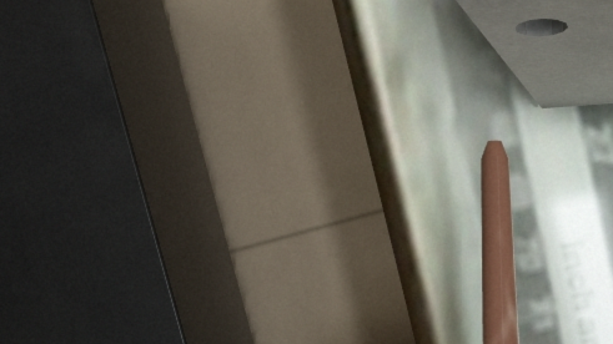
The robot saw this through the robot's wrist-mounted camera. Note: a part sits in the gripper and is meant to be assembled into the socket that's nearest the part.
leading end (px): x=494, y=141
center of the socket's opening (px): x=541, y=27
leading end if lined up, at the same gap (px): x=543, y=138
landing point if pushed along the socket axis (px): x=491, y=31

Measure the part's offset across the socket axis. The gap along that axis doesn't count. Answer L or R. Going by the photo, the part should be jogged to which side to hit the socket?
R

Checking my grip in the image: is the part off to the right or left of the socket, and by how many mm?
Left, 5.5 mm

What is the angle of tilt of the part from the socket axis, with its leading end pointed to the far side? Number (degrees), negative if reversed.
-4.9

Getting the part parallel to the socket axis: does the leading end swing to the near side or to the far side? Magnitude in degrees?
far side, 4.9°

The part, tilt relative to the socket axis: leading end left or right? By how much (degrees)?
left, 0.4°

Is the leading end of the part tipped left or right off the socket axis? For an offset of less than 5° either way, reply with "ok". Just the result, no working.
ok

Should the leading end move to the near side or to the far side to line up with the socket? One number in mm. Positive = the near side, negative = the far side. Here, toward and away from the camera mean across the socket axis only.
+0.7
